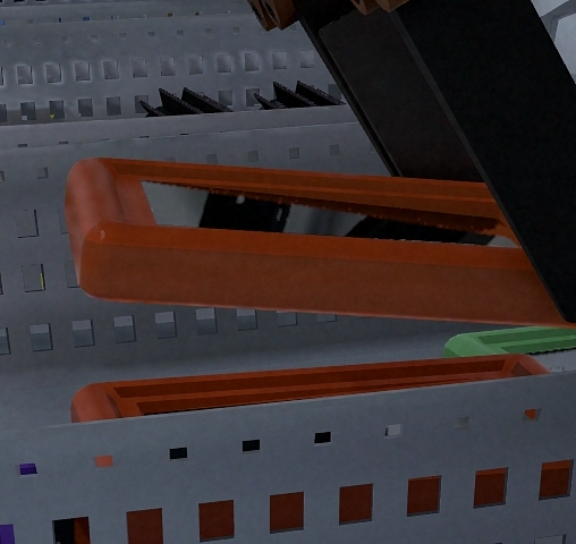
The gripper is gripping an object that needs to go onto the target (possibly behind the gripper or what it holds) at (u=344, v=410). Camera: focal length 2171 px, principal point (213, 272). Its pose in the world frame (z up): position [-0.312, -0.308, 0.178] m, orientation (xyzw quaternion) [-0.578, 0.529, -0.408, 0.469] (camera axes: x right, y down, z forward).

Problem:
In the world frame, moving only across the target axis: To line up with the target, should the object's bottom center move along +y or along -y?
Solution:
-y
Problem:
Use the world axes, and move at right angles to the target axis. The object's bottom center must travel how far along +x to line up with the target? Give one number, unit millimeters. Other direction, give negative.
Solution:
+2.7
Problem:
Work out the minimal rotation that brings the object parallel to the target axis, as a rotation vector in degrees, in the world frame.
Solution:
[-6, -1, 0]
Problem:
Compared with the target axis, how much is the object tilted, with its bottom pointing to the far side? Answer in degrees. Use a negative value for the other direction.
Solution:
-1
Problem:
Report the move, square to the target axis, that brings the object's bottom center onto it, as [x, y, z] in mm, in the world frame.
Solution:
[2.7, -1.6, 0.0]
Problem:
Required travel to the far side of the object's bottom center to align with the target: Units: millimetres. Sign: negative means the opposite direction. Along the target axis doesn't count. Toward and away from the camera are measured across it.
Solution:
+2.6
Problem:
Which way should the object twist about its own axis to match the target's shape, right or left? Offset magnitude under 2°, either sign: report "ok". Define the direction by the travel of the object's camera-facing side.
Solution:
Right
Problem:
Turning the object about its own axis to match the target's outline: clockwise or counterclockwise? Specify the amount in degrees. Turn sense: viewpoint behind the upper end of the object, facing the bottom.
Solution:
Counterclockwise, 4°
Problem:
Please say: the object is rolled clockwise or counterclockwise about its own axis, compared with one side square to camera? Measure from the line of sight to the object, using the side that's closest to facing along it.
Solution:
Counterclockwise
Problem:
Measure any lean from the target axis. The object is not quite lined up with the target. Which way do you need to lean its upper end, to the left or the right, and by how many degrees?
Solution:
To the left, 6°
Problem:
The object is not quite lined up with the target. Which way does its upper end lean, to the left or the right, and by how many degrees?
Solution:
To the right, 6°
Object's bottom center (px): (333, 271)
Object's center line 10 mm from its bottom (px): (338, 222)
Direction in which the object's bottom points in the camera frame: [-0.09, 0.97, 0.22]
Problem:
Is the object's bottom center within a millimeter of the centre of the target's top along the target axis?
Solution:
No
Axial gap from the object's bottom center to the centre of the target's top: 29.7 mm
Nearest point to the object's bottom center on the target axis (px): (342, 268)
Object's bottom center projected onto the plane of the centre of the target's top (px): (335, 414)
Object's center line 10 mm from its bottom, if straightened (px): (333, 222)
